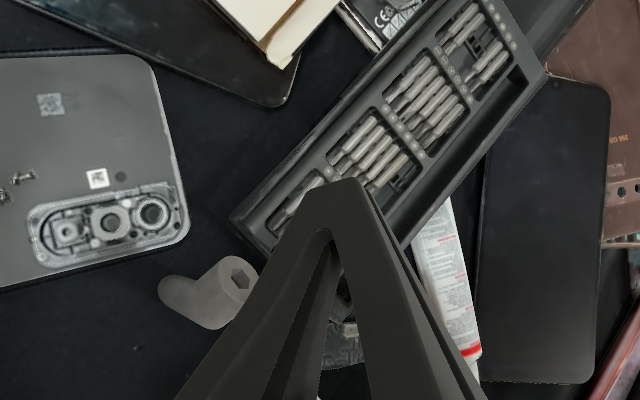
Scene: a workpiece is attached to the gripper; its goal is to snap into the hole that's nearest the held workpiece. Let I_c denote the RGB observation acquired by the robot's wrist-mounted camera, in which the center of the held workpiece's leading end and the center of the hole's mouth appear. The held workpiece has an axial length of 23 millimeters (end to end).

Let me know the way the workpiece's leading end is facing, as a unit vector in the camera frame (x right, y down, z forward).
[-0.58, 0.63, 0.52]

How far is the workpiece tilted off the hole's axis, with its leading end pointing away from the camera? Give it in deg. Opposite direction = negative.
4

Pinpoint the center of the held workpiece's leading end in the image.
(271, 251)

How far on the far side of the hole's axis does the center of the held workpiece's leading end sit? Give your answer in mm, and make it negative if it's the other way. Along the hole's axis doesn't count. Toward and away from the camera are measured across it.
-4.0

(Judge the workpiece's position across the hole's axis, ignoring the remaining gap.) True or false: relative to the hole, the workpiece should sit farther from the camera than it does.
True

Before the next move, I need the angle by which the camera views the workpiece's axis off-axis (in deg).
51

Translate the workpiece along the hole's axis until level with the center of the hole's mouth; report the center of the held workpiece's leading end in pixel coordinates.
(232, 283)

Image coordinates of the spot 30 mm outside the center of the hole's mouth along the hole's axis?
(307, 224)

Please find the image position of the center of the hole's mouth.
(240, 278)

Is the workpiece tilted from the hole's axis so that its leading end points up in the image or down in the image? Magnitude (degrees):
6 deg down

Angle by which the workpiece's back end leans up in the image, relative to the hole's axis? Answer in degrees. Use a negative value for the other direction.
6
